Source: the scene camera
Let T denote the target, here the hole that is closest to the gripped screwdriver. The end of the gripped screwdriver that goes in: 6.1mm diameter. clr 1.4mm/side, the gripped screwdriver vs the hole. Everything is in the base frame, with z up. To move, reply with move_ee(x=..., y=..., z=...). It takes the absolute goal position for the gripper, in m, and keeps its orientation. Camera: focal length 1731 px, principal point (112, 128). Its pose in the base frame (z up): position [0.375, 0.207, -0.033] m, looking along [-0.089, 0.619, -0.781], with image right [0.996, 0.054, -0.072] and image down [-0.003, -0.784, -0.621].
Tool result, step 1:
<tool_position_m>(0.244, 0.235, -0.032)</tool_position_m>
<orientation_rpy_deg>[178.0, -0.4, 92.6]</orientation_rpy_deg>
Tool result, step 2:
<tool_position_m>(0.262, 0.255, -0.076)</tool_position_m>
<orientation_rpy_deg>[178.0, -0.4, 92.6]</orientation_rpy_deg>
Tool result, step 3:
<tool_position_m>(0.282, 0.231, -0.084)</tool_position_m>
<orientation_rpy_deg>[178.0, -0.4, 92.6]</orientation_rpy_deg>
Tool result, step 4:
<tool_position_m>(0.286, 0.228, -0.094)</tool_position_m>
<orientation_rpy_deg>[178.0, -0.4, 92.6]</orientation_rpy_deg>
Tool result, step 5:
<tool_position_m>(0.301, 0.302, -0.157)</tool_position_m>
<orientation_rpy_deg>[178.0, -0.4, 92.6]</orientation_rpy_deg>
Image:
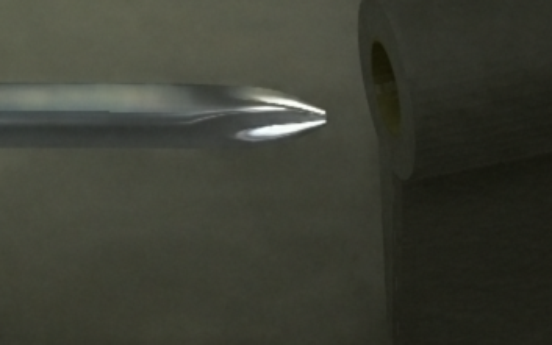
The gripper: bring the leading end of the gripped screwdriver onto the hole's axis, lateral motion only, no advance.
move_ee(x=0.301, y=0.303, z=-0.156)
